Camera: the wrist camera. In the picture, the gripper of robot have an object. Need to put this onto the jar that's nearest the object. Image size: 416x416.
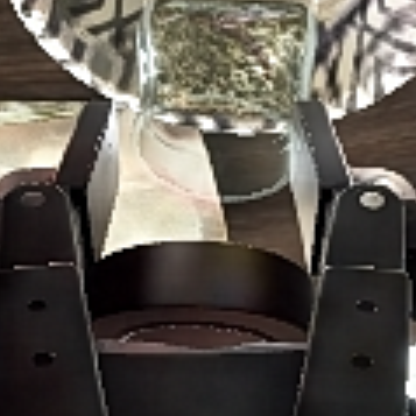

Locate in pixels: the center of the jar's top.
(215, 153)
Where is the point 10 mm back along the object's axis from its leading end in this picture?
(196, 341)
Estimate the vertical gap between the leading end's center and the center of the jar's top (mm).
33
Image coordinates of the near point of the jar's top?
(223, 94)
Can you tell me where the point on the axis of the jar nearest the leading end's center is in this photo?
(195, 288)
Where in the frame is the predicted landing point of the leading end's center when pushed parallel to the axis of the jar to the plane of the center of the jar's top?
(218, 160)
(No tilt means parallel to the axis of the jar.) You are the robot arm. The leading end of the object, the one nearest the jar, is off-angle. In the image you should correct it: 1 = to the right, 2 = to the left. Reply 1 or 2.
1
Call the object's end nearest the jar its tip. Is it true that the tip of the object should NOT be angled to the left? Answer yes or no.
yes
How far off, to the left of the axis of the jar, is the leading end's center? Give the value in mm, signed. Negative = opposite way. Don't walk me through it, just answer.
-1
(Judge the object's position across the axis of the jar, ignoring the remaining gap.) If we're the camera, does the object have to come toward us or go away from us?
toward us
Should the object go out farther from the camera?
No
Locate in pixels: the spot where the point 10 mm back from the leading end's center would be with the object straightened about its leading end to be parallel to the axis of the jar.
(191, 340)
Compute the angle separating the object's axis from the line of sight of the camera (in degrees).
65.4
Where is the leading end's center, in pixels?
(198, 294)
